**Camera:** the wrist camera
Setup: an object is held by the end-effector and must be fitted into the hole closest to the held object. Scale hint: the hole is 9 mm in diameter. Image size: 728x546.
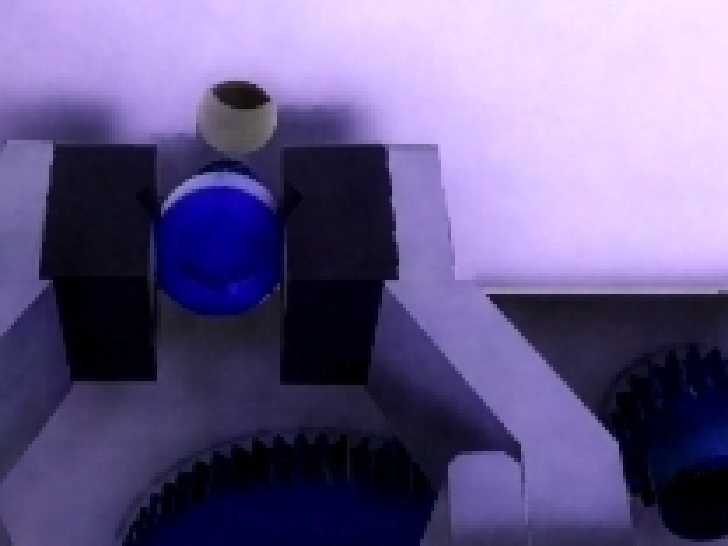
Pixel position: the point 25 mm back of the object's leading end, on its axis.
(221, 242)
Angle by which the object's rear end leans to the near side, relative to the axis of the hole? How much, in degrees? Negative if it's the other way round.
15
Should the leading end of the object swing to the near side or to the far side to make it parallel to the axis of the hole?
Near side
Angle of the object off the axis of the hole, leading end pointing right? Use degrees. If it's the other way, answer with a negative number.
-1
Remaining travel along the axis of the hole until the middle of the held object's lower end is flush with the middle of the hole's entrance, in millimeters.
2 mm
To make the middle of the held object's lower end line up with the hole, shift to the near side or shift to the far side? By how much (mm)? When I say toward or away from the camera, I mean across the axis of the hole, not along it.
Near side, 9 mm
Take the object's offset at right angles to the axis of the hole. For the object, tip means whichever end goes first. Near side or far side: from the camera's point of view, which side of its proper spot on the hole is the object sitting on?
Far side
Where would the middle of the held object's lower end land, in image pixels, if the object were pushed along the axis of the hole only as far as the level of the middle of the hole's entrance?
(228, 186)
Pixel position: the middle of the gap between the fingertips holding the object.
(220, 173)
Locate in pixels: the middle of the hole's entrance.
(236, 117)
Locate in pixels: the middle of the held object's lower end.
(226, 194)
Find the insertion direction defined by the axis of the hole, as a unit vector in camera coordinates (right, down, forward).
[0.13, -0.32, 0.94]
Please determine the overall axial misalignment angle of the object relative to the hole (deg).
15°
